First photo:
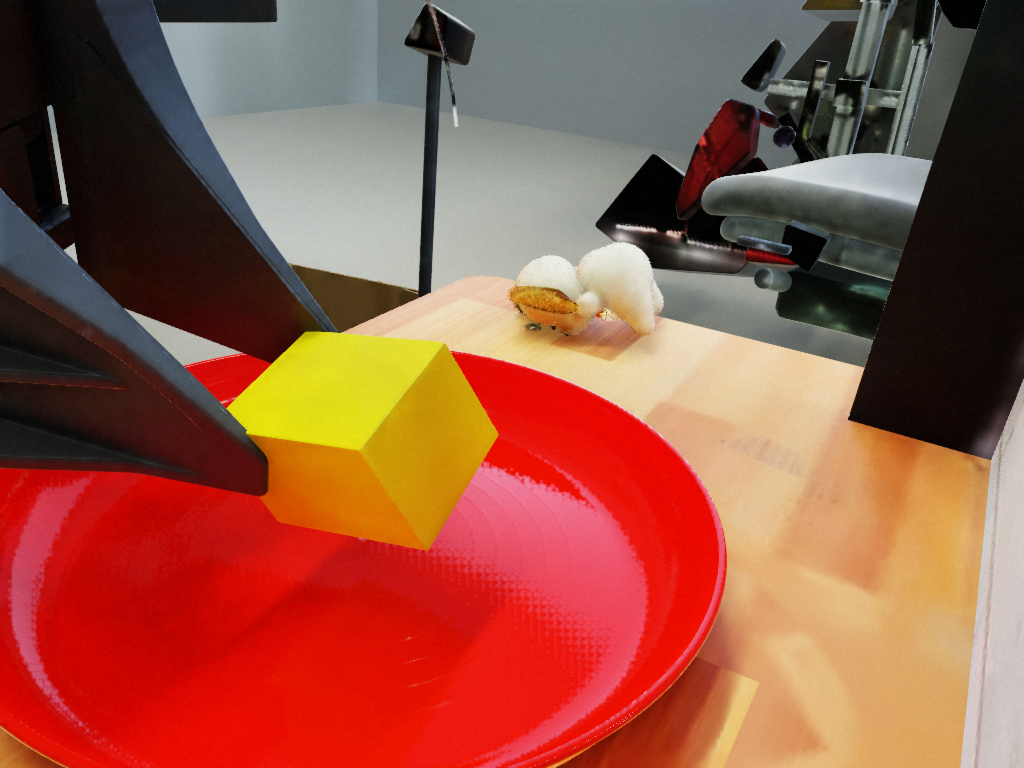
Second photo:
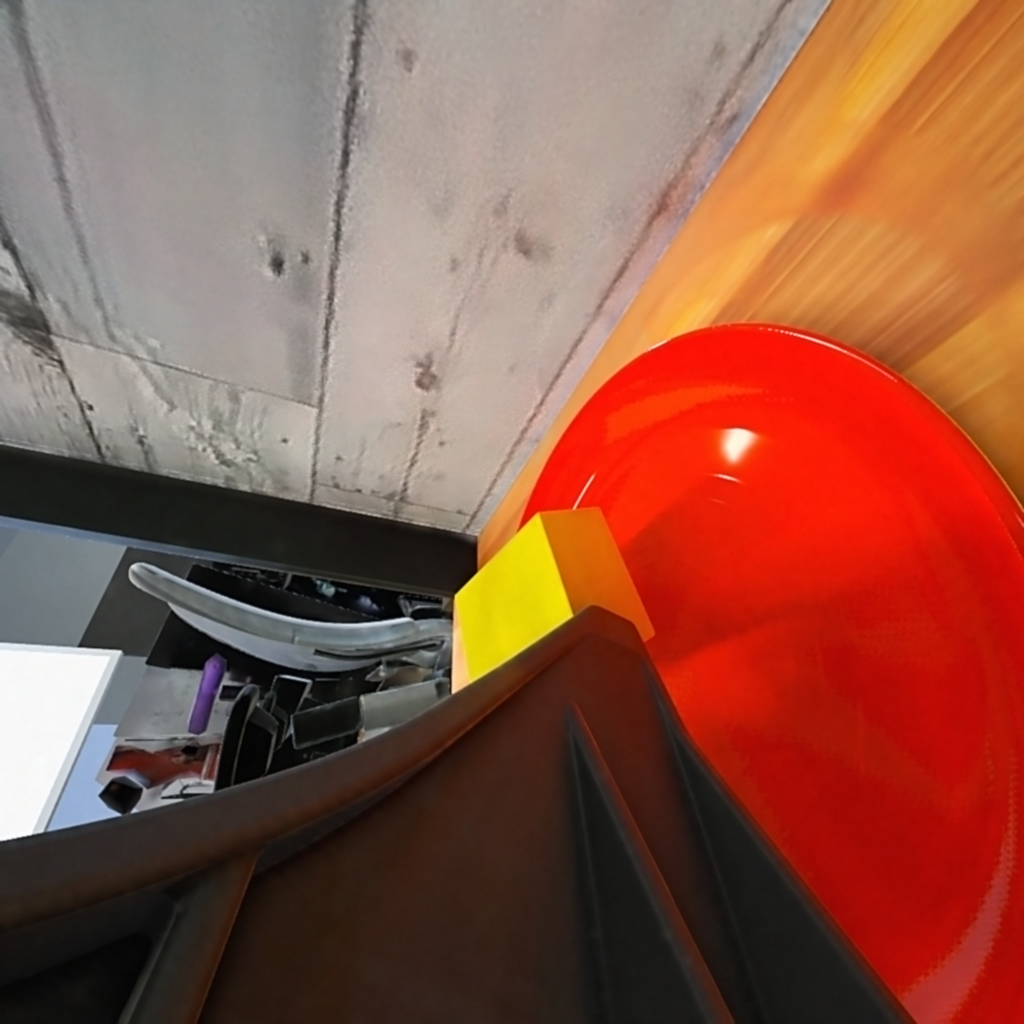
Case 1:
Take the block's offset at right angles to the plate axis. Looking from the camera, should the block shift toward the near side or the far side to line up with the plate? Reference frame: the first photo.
Far side

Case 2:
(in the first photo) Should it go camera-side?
No.

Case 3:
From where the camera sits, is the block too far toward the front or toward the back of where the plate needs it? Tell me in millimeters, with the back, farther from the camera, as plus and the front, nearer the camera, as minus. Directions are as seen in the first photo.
-12.0 mm

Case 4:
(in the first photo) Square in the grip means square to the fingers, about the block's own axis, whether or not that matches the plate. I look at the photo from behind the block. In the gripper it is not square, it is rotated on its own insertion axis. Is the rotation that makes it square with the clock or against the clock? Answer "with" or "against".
against

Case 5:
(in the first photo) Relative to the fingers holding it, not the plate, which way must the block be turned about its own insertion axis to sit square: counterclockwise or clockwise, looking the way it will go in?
Counterclockwise

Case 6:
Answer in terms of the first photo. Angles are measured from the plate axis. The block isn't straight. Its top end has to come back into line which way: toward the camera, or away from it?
away

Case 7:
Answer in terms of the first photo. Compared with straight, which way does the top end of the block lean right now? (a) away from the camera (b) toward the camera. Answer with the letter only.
b

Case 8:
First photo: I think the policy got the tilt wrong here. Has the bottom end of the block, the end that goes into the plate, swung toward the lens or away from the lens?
away

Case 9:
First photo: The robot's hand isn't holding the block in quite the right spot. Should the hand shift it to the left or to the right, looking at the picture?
It should shift it to the left.

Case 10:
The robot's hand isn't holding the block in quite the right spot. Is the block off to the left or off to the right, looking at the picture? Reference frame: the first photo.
It's off to the right.

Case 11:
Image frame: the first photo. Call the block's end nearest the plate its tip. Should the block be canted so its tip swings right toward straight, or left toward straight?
Left
